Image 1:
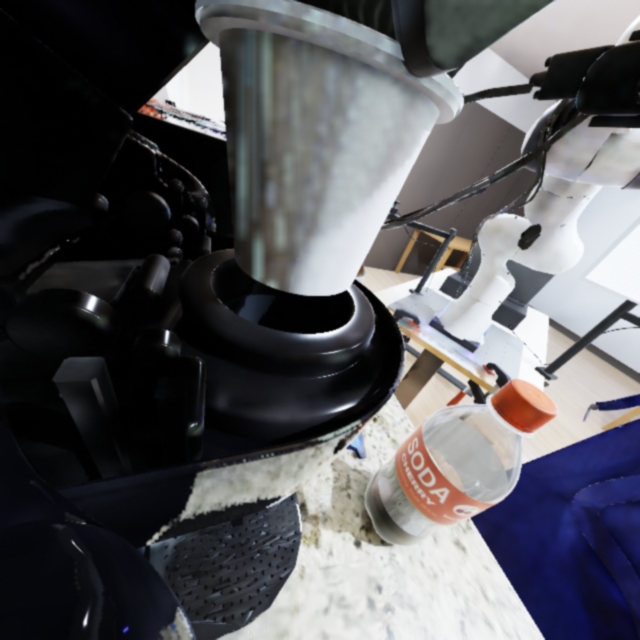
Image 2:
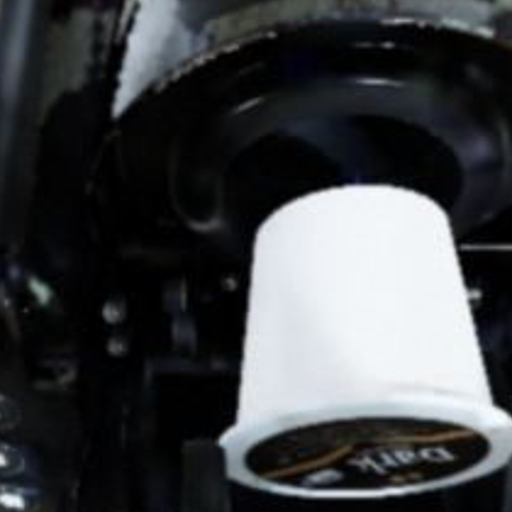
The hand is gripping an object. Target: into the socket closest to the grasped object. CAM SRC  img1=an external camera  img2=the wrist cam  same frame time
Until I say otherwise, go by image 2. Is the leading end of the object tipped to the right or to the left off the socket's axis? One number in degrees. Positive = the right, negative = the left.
0

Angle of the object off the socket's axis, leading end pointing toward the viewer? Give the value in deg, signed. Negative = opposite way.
+3

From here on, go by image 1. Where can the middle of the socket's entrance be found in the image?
[288, 287]

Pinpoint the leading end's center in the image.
[296, 263]

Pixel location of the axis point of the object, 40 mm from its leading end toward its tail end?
[333, 90]

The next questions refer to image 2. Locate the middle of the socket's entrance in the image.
[336, 197]

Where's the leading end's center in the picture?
[350, 240]

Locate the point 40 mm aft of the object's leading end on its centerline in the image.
[364, 441]

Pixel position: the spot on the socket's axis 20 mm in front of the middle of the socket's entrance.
[341, 287]

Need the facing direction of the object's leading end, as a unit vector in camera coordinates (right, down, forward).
[0.00, -0.94, 0.35]

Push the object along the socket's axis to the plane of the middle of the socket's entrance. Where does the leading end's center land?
[347, 196]

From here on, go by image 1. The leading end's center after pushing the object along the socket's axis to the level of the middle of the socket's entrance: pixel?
[289, 290]

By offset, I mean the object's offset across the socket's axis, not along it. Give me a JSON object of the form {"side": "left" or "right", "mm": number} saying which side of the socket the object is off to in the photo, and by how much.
{"side": "right", "mm": 0.9}

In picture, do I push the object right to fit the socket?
No
